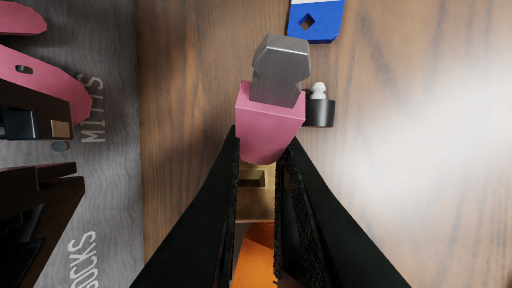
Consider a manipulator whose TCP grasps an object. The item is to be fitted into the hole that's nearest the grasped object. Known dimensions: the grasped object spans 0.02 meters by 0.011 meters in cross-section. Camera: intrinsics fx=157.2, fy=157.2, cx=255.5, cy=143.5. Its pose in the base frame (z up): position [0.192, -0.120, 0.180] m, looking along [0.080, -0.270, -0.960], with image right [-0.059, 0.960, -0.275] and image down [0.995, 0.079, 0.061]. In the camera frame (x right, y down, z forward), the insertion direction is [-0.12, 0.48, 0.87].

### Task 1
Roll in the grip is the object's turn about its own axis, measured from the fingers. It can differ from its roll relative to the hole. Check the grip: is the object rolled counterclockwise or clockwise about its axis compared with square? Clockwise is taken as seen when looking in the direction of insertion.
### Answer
clockwise

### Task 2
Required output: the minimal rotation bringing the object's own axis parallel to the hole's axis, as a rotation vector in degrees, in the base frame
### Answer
[-1, -3, 0]

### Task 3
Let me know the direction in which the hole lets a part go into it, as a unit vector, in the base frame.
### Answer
[0.55, -0.31, -0.77]

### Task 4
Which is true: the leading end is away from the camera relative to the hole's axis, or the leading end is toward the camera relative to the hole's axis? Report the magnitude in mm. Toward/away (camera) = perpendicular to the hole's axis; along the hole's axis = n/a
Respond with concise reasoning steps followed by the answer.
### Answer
Leading end at (256, 154), hole at (249, 178)
Gap along the axis ≈ 31.0 mm
Pushed straight in, it lands at (250, 173)
Its miss has a component of 5.1 px away from the camera
Scale that way ≈ 1.39 px/mm
Offset = 5.1 / 1.39 = 3.7 mm
=> away, 3.7 mm

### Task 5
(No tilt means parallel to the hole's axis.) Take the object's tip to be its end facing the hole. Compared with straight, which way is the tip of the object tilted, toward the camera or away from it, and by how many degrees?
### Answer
Away from the camera, 3°

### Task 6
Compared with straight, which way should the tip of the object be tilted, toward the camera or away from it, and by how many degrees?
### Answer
Toward the camera, 3°

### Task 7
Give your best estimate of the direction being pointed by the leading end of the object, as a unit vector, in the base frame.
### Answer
[0.52, -0.30, -0.80]

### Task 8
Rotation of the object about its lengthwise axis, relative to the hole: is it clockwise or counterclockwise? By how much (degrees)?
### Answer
clockwise, 10°

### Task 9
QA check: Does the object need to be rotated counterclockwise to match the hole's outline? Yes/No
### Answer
Yes

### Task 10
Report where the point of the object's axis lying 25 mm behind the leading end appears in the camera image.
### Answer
(263, 130)

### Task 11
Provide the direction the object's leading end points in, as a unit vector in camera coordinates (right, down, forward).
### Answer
[-0.10, 0.44, 0.89]
